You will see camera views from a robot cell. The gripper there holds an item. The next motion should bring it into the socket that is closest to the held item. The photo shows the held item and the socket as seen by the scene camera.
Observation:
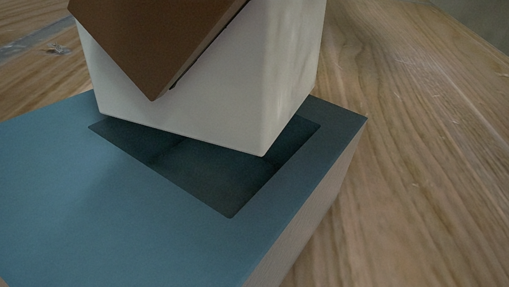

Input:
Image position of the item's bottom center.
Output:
(218, 99)
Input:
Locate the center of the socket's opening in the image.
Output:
(213, 126)
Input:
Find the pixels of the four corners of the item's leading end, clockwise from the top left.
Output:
(98, 114), (193, 64), (315, 87), (262, 158)
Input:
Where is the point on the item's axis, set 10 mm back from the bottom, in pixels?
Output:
(217, 70)
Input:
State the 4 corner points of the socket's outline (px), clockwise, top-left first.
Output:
(86, 126), (203, 73), (321, 125), (230, 220)
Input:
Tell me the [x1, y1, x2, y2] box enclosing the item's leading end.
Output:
[98, 64, 315, 158]
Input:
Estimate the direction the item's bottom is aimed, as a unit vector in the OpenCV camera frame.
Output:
[-0.03, 0.84, 0.54]
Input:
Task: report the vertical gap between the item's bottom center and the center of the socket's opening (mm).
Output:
8.0 mm
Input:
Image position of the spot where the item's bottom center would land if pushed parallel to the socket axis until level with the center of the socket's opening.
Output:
(217, 118)
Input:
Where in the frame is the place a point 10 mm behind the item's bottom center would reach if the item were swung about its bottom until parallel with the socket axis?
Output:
(219, 71)
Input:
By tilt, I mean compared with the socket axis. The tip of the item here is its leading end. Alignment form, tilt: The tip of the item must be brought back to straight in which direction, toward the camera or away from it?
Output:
The tip must be brought back 6° away from the camera.
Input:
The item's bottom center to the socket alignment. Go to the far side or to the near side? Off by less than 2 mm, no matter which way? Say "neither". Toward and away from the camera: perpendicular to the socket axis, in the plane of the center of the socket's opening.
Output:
near side
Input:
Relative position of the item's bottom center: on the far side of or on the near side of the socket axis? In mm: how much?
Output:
far side, 4.8 mm
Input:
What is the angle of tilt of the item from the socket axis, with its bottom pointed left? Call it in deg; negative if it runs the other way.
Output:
-4
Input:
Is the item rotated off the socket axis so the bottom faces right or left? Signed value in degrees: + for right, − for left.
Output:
+4
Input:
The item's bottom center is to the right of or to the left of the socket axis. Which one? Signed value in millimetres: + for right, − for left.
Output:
+1.4
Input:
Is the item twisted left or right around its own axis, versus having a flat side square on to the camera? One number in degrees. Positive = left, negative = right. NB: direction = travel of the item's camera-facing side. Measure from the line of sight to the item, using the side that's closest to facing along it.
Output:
+30
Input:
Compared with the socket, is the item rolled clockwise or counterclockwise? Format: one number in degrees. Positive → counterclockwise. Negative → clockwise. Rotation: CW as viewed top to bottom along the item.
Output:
+10
